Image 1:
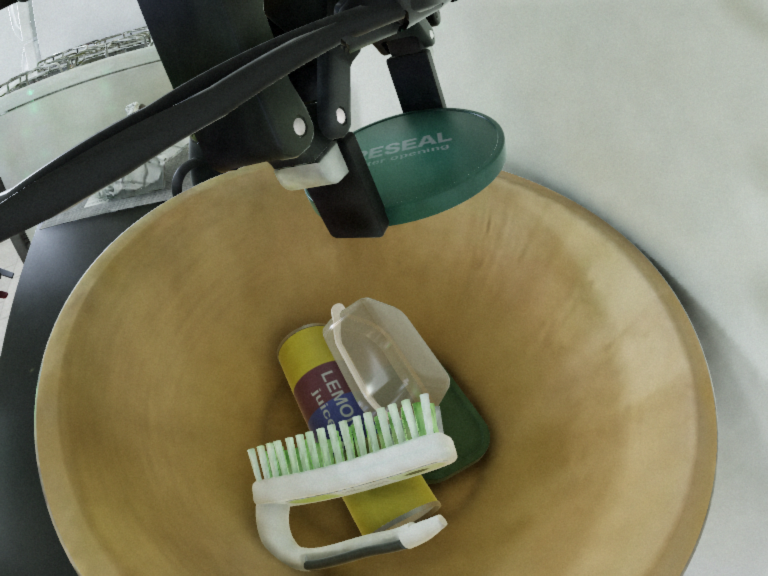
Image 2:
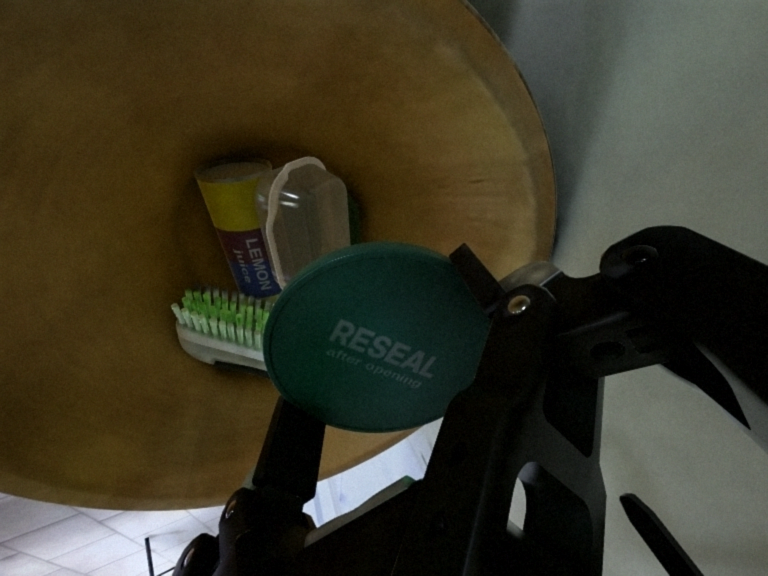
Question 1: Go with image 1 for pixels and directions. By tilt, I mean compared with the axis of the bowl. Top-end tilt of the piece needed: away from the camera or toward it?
The top end needs tilting 3.5° away from the camera.

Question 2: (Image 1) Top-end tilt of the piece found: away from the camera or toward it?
The top end is tilted 3.5° toward the camera.

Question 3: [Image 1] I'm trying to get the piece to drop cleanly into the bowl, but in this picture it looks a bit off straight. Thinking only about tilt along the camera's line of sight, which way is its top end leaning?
Toward the camera

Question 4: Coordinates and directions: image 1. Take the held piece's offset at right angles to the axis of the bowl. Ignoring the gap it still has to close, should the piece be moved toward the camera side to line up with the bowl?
Yes

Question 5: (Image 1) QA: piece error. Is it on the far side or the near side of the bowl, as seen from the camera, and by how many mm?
Far side, 37.3 mm

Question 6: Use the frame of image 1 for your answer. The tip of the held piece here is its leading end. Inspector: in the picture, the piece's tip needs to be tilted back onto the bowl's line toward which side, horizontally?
Left
